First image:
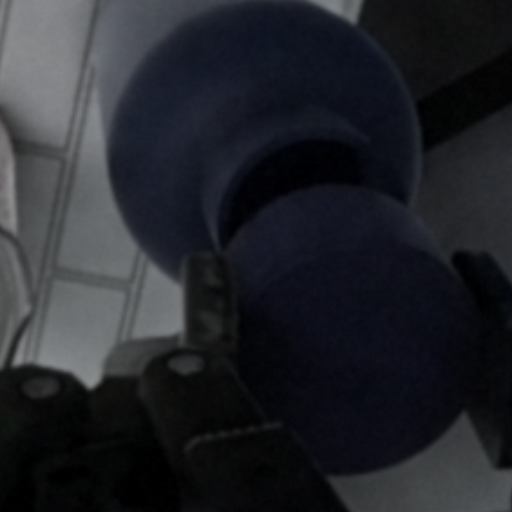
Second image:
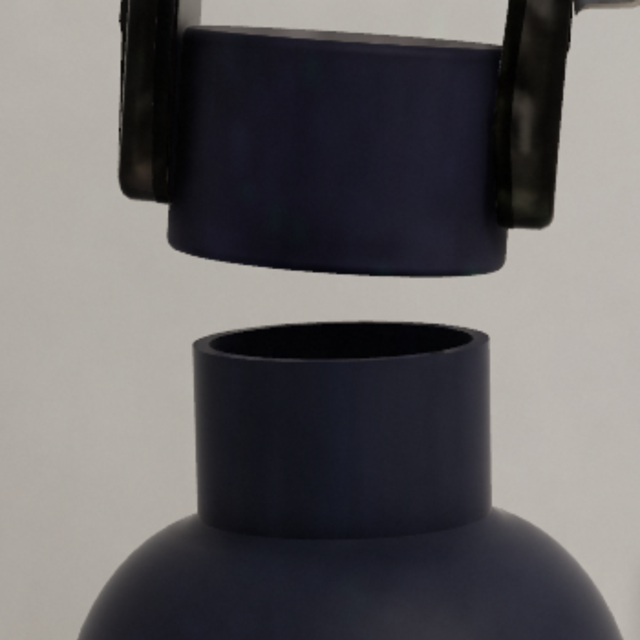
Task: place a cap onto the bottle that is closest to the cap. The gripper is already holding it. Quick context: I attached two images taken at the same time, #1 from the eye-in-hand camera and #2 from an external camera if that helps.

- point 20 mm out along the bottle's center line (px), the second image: [337, 176]
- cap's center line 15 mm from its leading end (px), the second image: [343, 137]

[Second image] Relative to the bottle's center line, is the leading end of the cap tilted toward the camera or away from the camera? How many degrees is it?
1 degree toward

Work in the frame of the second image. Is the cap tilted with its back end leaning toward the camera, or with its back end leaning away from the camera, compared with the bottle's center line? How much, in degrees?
1 degree away

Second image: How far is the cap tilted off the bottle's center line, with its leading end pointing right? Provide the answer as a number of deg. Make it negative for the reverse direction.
-5

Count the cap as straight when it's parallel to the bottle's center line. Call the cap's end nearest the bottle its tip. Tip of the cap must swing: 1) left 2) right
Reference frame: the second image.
2
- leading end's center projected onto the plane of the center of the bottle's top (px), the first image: [317, 275]
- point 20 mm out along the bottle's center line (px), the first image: [341, 264]
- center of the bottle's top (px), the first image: [314, 224]

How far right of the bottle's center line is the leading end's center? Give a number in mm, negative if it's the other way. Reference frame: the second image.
-0.4
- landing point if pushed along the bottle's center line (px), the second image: [337, 329]
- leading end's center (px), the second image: [335, 258]
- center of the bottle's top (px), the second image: [340, 340]
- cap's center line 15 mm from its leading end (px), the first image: [342, 332]
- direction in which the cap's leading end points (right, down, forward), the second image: [-0.06, 0.98, 0.17]
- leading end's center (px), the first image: [329, 294]

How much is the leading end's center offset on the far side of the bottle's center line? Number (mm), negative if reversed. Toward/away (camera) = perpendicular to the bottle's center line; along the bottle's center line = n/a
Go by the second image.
10.3

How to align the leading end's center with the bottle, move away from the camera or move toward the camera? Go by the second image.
toward
